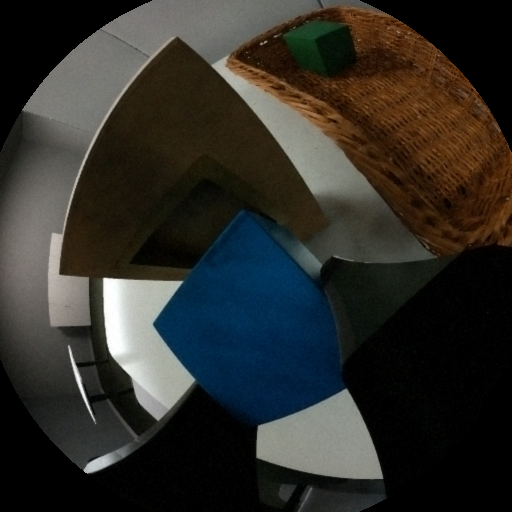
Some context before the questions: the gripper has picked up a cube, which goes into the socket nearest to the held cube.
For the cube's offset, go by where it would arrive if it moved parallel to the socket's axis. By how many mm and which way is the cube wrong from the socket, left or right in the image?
4.1 mm right
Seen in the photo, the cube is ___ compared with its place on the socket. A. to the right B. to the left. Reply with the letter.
A
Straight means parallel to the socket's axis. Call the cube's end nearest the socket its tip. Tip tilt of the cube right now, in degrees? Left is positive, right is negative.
+19°
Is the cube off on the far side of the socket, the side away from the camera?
No
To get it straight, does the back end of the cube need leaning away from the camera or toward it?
Toward the camera
